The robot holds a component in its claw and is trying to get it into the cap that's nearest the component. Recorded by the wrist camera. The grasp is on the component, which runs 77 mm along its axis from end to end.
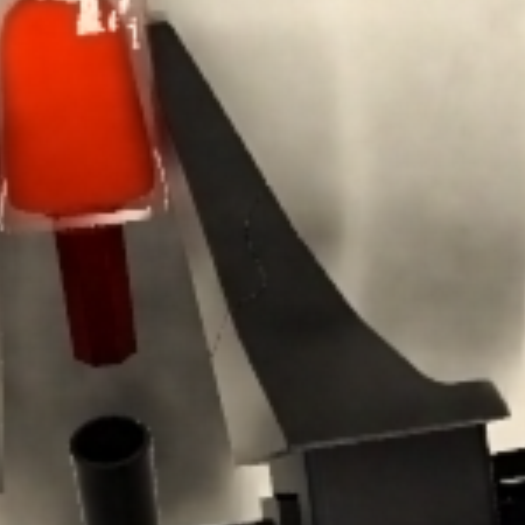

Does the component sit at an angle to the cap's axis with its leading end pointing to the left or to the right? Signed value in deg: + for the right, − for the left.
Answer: 0

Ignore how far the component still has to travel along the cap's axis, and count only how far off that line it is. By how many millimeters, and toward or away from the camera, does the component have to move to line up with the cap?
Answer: 2 mm toward the camera.

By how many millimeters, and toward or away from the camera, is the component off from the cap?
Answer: 2 mm away from the camera.
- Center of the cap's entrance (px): (109, 440)
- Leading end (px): (105, 347)
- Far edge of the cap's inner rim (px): (106, 418)
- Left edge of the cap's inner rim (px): (74, 445)
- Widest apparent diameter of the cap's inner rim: 70 px
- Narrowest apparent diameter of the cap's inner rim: 45 px
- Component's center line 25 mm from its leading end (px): (88, 230)
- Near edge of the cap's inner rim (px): (112, 463)
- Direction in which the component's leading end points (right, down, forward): [0.12, 0.82, 0.56]
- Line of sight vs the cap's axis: 50°
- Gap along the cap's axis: 21 mm
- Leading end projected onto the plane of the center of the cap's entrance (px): (117, 432)
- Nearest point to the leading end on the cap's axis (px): (96, 354)
